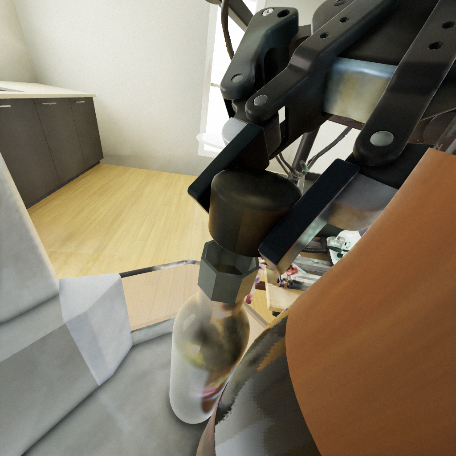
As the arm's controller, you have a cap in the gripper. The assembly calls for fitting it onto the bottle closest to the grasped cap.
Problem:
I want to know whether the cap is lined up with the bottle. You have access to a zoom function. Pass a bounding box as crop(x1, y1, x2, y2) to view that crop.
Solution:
crop(150, 150, 310, 310)
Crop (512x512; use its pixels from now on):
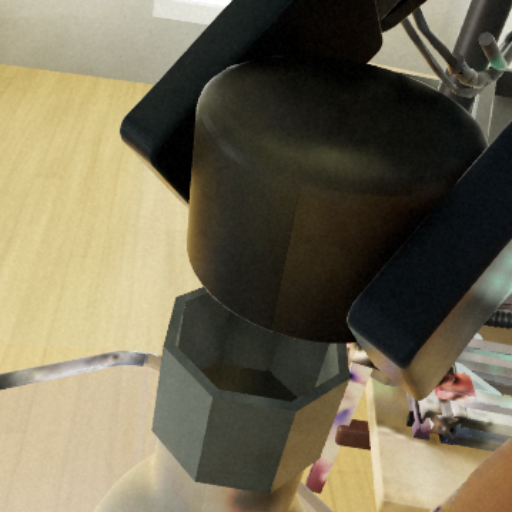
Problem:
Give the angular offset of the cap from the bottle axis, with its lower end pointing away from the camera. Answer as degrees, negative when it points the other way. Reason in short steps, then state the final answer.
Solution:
If it were straight, the cap would be seen about 57° from end-on
It's seen about 52° from end-on
Its top leans 57 - 52 = 5° closer to the camera, so its lower end points farther from the camera
So: +5
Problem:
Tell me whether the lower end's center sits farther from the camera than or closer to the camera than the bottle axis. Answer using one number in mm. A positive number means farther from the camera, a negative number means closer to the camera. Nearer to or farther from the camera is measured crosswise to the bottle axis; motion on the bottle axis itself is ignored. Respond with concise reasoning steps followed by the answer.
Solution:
Lower end at (311, 254), bottle at (258, 335)
Gap along the axis ≈ 12.3 mm
Pushed straight on, it lands at (289, 327)
Its miss has a component of 15.9 px farther from the camera
Scale that way ≈ 4.92 px/mm
Offset = 15.9 / 4.92 = 3.2 mm
So: +3.2
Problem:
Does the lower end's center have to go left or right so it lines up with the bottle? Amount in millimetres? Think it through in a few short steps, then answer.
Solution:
Lower end at (311, 254), bottle at (258, 335)
Gap along the axis ≈ 12.3 mm
Pushed straight on, it lands at (289, 327)
Its miss has a component of 28.6 px right
Scale that way ≈ 7.5 px/mm
Offset = 28.6 / 7.5 = 3.8 mm
So: 3.8 mm left
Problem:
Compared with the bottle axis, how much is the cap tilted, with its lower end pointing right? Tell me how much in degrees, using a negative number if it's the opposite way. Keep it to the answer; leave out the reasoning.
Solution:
+2
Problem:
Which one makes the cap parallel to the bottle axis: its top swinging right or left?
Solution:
Right
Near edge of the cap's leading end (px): (290, 343)
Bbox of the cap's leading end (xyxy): [186, 185, 435, 348]
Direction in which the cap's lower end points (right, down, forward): [-0.13, 0.77, 0.63]
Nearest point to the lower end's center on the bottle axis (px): (277, 260)
